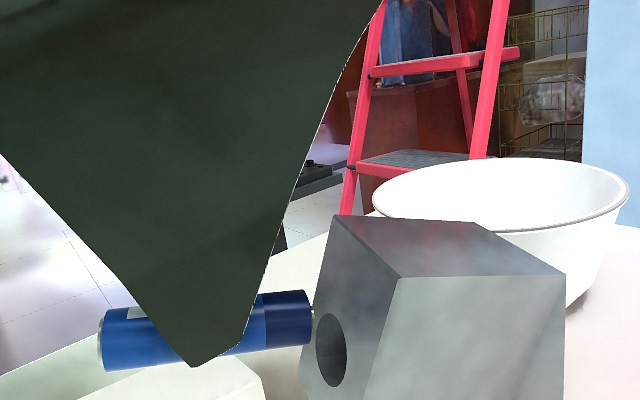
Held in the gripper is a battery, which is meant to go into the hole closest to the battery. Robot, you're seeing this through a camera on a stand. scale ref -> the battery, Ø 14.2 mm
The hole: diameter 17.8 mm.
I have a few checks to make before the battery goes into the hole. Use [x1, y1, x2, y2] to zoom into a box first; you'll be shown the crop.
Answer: [90, 90, 400, 400]
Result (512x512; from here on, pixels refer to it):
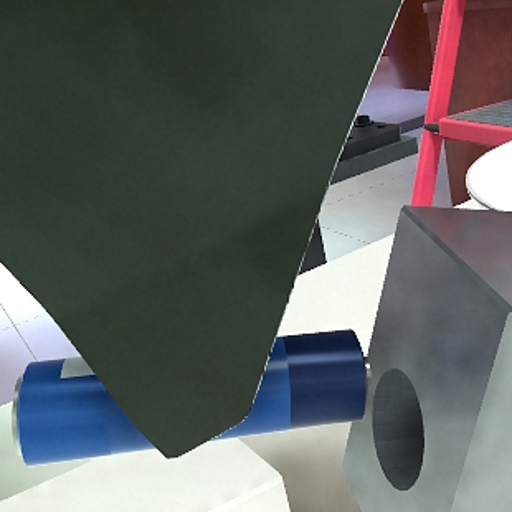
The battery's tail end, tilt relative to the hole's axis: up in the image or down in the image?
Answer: down
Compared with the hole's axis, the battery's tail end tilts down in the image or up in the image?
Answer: down
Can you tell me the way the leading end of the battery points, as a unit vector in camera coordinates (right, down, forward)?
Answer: [0.96, -0.04, 0.26]
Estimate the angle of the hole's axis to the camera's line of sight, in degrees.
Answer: 64°
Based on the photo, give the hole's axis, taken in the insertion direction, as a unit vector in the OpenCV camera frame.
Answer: [0.90, 0.06, 0.42]
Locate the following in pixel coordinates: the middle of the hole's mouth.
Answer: (396, 428)
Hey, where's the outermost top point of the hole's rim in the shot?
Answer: (391, 368)
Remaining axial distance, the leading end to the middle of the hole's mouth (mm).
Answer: 3 mm
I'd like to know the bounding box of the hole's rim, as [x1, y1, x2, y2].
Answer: [372, 368, 424, 491]
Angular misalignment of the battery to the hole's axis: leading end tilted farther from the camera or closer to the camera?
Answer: closer
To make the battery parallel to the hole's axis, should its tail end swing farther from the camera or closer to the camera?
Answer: closer
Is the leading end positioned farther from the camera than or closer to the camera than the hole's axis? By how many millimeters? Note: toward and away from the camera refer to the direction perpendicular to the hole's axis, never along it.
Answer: farther, 4 mm
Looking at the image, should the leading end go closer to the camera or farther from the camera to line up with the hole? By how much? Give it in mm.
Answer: closer, 4 mm
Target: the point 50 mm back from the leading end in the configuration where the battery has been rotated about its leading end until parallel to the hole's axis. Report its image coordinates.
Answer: (15, 393)
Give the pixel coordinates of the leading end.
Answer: (367, 372)
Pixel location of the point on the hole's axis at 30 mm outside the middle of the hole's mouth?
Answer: (198, 447)
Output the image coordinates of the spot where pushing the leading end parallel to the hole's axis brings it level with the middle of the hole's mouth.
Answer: (382, 371)
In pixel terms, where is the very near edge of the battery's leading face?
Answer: (375, 370)
